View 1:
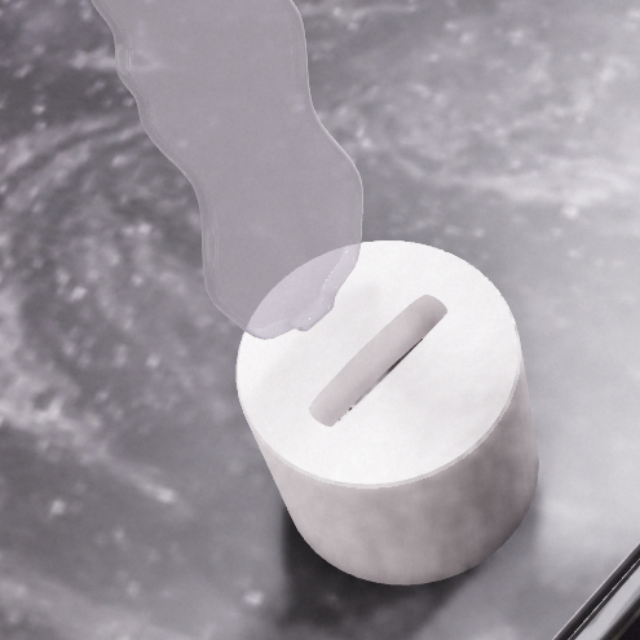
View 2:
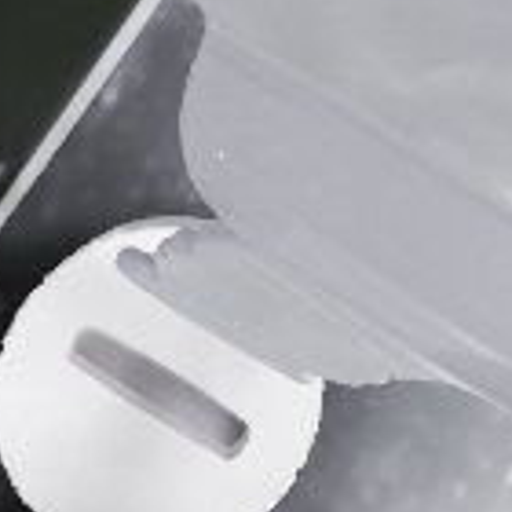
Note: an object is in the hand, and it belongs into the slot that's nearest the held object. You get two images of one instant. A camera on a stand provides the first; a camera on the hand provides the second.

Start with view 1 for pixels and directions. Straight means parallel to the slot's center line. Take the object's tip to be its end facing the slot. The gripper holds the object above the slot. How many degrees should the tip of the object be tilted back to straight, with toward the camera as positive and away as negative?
-11°
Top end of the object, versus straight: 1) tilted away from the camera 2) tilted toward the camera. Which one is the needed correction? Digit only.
2
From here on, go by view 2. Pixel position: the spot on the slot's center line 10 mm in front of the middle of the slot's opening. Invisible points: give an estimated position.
(157, 403)
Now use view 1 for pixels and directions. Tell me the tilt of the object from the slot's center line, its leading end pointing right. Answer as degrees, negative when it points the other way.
1
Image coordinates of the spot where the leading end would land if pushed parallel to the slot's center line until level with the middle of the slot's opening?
(317, 325)
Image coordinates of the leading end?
(315, 320)
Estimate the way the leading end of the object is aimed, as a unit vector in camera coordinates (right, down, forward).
[0.12, 0.54, 0.83]
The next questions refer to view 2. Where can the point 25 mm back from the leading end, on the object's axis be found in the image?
(232, 308)
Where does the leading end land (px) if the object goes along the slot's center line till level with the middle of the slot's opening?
(198, 311)
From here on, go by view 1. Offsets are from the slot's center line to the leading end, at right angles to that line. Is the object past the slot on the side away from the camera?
Yes
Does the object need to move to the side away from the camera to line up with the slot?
No
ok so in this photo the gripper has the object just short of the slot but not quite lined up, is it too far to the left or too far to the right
too far to the left
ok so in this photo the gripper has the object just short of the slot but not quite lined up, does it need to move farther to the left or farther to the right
farther to the right
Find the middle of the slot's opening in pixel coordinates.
(377, 358)
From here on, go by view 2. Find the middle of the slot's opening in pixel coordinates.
(159, 392)
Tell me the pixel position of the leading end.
(198, 312)
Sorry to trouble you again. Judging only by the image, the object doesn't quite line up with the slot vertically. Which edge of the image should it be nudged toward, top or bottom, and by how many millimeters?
Bottom, 9.9 mm
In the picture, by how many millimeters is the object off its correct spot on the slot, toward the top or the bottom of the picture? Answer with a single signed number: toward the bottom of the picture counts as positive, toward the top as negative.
-9.9 mm
